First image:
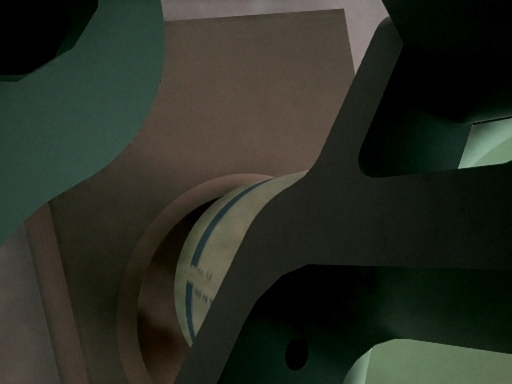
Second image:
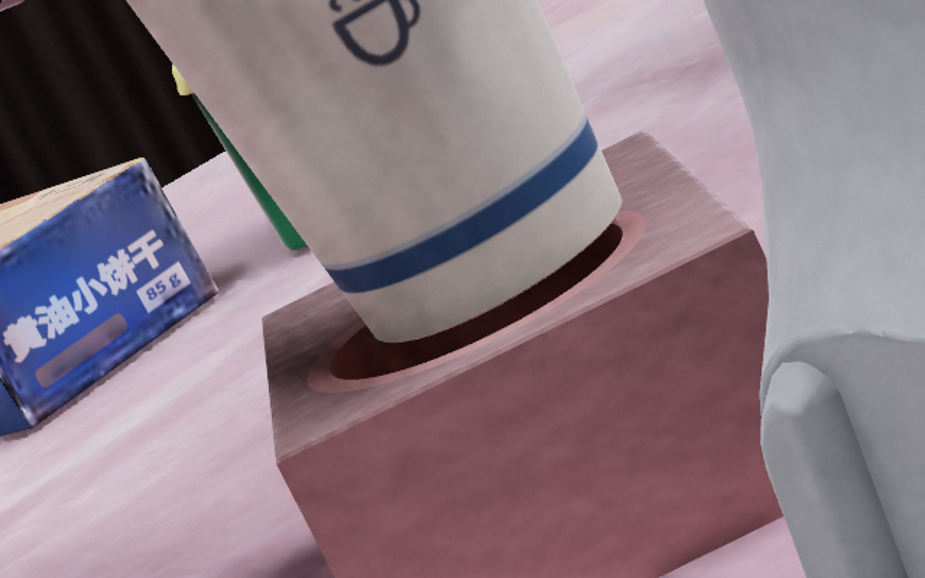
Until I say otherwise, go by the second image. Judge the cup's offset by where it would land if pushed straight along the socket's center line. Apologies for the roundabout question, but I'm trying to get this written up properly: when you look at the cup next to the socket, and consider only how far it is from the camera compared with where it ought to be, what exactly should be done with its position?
Move it closer to the camera
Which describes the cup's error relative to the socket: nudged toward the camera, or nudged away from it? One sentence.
It's nudged away from the camera.
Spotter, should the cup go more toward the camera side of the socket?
Yes
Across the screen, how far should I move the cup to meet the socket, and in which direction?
6.3 mm to the left
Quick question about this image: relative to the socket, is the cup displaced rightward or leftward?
It's displaced rightward.
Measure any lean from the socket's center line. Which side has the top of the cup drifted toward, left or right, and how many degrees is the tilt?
Left, 3.6°
